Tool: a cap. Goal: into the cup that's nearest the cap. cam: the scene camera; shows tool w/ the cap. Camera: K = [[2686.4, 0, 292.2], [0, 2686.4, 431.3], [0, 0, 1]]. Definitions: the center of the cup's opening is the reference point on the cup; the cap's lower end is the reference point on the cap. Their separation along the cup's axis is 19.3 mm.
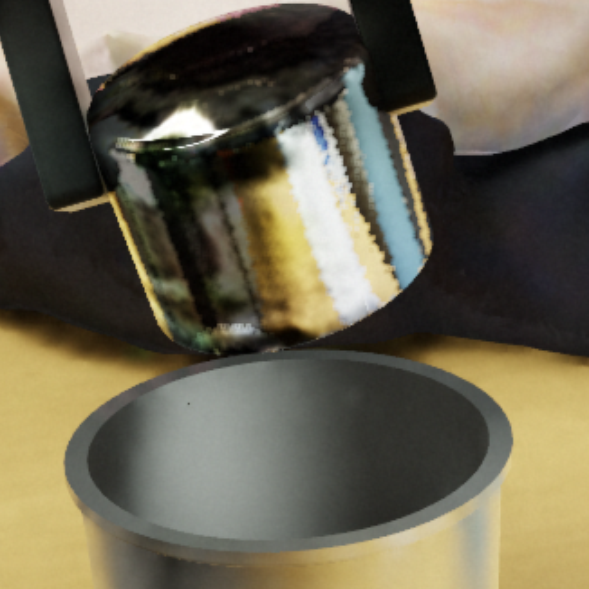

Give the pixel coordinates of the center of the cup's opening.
[288, 450]
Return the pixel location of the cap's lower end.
[294, 275]
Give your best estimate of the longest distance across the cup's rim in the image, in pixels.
402
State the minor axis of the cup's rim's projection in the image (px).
180
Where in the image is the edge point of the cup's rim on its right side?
[489, 436]
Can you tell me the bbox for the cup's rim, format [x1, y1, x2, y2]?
[87, 365, 489, 546]
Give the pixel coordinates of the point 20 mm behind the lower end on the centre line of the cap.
[247, 141]
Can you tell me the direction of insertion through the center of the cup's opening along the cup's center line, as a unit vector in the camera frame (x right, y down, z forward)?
[0.06, 0.90, 0.44]
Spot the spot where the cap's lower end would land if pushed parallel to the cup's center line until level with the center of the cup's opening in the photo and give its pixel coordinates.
[303, 409]
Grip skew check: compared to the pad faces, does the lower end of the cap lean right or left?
right
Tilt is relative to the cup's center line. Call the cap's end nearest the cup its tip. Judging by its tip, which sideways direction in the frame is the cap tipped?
Right
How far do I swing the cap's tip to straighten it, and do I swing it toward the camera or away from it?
5°, toward the camera
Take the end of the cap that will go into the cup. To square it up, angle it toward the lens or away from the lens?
Toward the lens
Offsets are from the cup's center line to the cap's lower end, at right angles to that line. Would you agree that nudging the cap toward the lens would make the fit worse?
No
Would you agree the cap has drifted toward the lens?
No
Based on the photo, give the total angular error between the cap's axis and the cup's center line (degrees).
15
